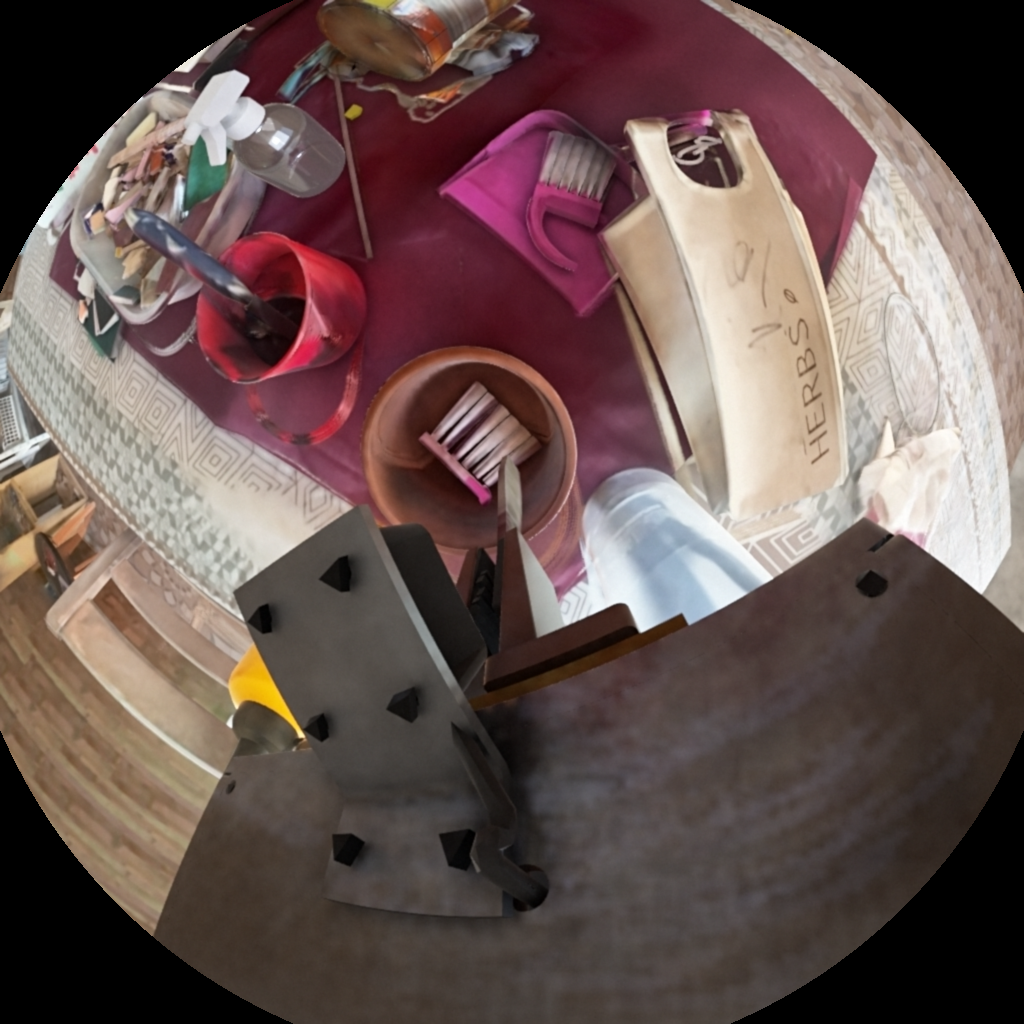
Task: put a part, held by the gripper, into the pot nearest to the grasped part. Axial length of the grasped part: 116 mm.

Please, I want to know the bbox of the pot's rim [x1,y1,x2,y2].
[368, 358, 566, 549]
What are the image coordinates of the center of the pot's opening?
(464, 460)
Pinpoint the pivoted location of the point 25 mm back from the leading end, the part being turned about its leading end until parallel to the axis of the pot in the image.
(509, 480)
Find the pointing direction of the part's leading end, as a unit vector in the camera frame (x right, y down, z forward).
[0.00, -0.47, 0.88]
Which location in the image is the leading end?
(510, 464)
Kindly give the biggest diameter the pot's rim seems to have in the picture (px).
199
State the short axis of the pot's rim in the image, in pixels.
189
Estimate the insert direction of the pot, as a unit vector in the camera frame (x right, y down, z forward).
[0.02, -0.41, 0.91]
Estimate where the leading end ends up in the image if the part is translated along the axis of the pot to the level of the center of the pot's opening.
(511, 461)
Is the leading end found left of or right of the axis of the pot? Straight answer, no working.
Right
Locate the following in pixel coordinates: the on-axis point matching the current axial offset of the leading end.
(462, 463)
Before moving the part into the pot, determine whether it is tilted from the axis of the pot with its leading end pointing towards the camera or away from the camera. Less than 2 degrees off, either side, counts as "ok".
Towards
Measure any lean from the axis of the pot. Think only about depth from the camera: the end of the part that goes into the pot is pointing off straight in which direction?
Toward the camera
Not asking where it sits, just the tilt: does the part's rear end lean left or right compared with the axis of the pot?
Right
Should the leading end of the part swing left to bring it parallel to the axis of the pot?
No
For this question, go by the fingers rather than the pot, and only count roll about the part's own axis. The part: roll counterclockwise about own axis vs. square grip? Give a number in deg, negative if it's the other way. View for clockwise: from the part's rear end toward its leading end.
1
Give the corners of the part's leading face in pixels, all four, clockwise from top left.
(501, 457), (507, 453), (519, 472), (513, 475)
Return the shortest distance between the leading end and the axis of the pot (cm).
2.6
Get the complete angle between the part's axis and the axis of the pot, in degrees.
3
